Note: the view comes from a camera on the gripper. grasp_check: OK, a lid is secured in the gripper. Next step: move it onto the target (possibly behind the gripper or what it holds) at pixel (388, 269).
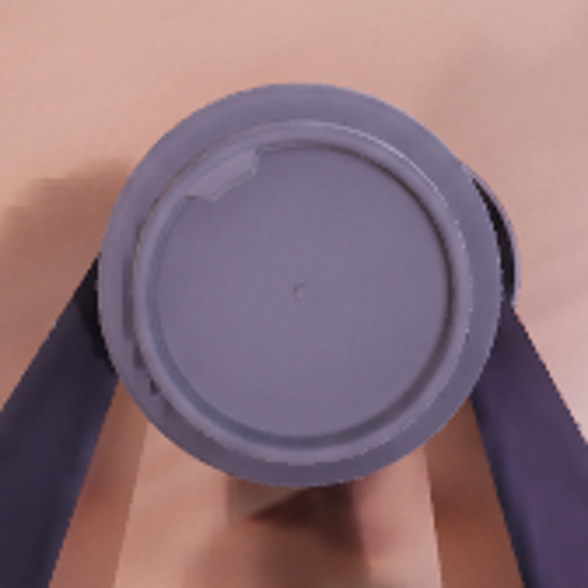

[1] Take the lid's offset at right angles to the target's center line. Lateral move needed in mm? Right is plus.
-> 10.4 mm
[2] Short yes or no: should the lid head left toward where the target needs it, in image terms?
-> No
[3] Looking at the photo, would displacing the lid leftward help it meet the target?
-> No
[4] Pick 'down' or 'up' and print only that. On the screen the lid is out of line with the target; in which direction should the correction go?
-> up
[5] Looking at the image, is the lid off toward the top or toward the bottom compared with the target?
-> It's off toward the bottom of the image.
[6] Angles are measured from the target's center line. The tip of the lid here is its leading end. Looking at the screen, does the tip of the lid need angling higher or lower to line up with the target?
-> Lower
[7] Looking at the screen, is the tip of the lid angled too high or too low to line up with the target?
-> Too high
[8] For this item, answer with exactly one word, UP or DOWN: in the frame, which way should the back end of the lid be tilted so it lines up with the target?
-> UP
